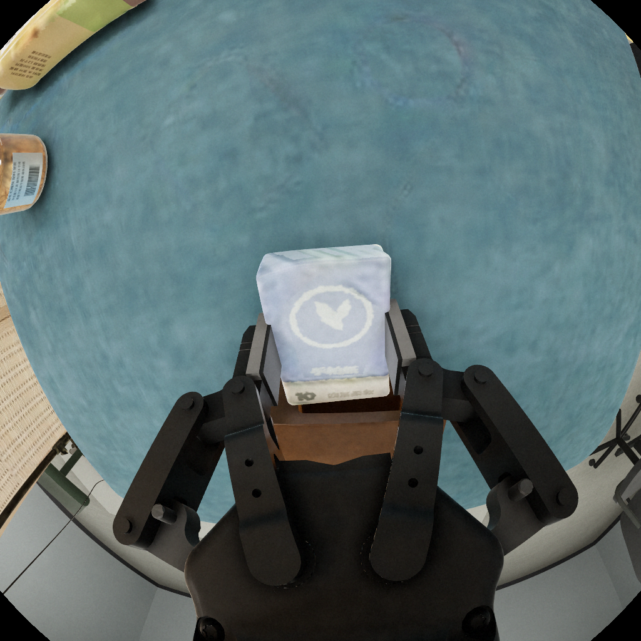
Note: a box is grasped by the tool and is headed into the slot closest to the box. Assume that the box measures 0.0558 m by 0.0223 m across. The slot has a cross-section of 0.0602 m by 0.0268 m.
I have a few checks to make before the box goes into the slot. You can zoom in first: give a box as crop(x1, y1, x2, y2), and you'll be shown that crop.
crop(180, 200, 440, 460)
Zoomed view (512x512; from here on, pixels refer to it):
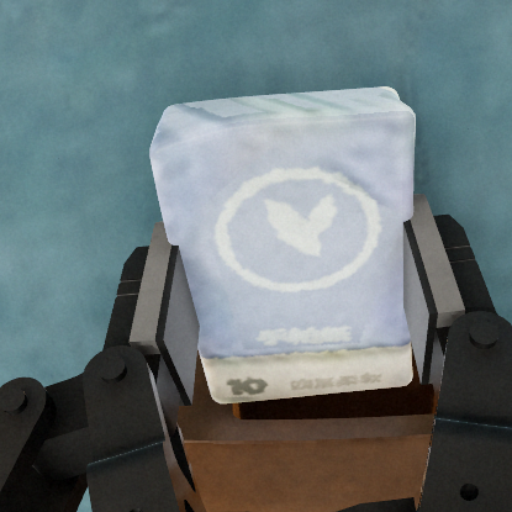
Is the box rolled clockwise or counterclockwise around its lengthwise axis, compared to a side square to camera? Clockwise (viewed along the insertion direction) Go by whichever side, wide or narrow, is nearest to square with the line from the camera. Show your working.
Across its leading end, its midline runs from x=212, y=379 to x=405, y=362
Square to the camera, that would run from x=212, y=382 to x=404, y=359
So it's rolled about 2° clockwise
So: clockwise
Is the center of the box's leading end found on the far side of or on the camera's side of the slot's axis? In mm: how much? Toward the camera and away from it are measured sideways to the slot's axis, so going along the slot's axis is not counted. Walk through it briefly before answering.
Leading end at x=308, y=372, slot at x=338, y=387
Gap along the axis ≈ 3.9 mm
Pushed straight in, it lands at x=309, y=383
Its miss has a component of 4.8 px away from the camera
Scale that way ≈ 2.18 px/mm
Offset = 4.8 / 2.18 = 2.2 mm
So: far side, 2.2 mm
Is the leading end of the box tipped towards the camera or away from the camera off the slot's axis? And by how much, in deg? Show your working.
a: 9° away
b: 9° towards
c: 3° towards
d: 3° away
If it were straight, the box would be seen about 54° from end-on
It's seen about 45° from end-on
Its rear end leans 54 - 45 = 9° towards the camera, so its leading end points away from the camera
So: a
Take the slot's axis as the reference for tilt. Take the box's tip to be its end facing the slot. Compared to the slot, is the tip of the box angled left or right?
Right.
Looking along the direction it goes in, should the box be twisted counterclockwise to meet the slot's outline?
No.
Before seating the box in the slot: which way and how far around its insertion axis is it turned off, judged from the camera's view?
counterclockwise 2°
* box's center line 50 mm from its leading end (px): x=289, y=212
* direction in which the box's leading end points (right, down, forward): [0.12, 0.85, 0.51]
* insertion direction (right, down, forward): [0.06, 0.92, 0.38]
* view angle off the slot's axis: 52°
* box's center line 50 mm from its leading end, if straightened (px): x=300, y=198
